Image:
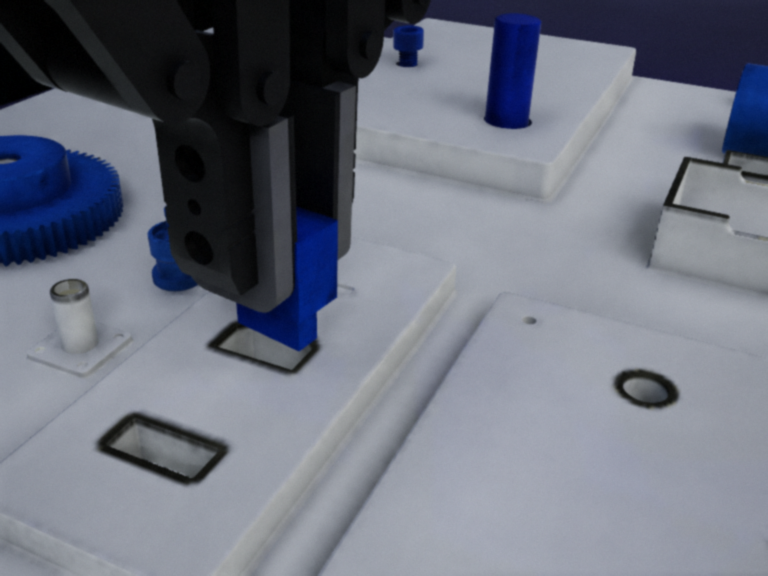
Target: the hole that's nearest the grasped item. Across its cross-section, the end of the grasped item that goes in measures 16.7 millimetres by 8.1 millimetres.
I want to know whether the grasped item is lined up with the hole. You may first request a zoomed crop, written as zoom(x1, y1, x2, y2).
zoom(180, 260, 410, 490)
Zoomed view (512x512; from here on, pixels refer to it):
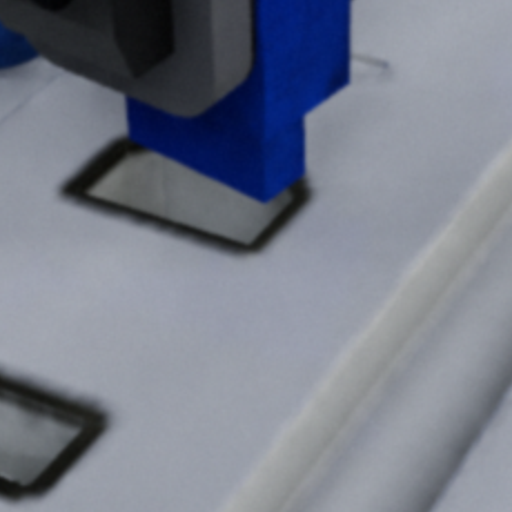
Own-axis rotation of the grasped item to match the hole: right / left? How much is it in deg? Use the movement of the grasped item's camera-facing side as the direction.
Right, 10°
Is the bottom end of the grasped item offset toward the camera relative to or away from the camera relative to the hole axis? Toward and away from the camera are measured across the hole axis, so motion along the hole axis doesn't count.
Toward
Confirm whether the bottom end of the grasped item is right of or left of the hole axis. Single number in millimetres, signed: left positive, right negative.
-3.1
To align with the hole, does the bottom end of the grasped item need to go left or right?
Left
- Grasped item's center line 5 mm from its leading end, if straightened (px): (220, 107)
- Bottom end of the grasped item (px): (223, 152)
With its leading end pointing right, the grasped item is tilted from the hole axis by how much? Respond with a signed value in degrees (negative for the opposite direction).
0
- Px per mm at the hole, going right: 10.0
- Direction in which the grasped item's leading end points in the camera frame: [-0.03, 0.85, 0.52]
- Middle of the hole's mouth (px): (192, 185)
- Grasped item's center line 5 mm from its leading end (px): (221, 106)
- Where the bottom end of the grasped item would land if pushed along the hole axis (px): (227, 248)
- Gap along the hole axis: 11.3 mm
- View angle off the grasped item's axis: 56°
